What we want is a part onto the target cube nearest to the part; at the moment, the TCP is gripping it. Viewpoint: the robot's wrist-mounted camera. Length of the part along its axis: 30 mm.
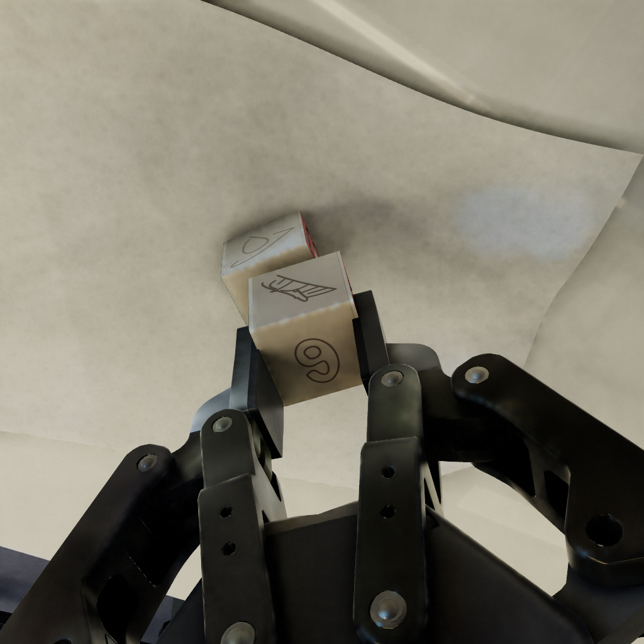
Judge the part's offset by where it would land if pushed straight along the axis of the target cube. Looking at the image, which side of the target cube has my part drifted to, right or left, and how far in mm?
Right, 8 mm
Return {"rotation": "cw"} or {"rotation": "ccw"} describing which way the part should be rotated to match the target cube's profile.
{"rotation": "ccw"}
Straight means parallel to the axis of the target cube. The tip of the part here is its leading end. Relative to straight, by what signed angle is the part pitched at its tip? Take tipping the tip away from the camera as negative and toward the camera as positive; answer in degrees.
+4°
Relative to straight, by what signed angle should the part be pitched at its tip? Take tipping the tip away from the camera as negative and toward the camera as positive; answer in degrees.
-4°
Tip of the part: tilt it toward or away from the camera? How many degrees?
Away, 4°
